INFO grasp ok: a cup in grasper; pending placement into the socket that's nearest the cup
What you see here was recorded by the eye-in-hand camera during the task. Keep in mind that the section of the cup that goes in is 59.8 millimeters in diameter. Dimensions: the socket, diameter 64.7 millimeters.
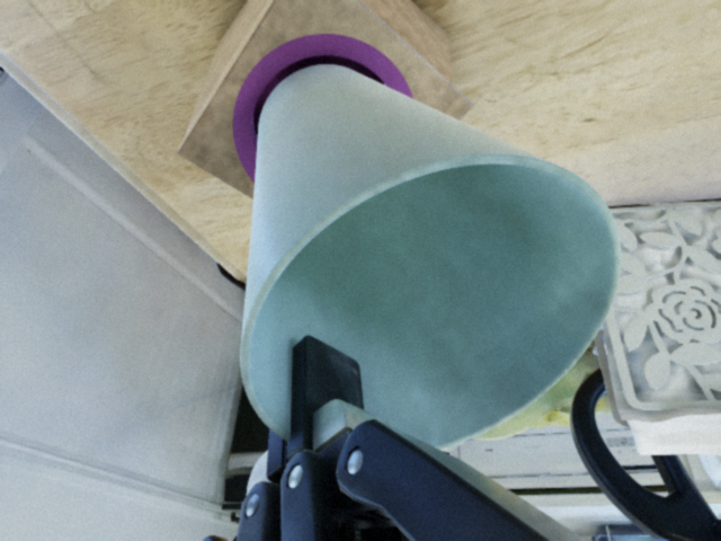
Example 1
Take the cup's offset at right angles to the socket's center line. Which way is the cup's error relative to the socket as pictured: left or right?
Left

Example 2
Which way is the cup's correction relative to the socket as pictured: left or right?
Right

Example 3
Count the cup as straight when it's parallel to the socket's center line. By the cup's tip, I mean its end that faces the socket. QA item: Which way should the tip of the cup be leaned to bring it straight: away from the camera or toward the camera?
The tip should be leaned 3.2° away from the camera.

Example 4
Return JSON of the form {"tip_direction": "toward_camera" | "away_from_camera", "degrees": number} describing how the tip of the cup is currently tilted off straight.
{"tip_direction": "toward_camera", "degrees": 3.2}

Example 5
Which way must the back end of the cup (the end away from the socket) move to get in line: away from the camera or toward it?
Toward it

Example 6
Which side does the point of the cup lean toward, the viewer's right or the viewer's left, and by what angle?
The viewer's left, 6.8°

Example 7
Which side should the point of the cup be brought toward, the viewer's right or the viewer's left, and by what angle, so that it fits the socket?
The viewer's right, 6.8°

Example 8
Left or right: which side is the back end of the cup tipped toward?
Right

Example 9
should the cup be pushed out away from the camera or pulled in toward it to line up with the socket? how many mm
pushed out away from the camera, 3.1 mm

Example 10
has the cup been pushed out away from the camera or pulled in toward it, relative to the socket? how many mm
pulled in toward the camera, 3.1 mm
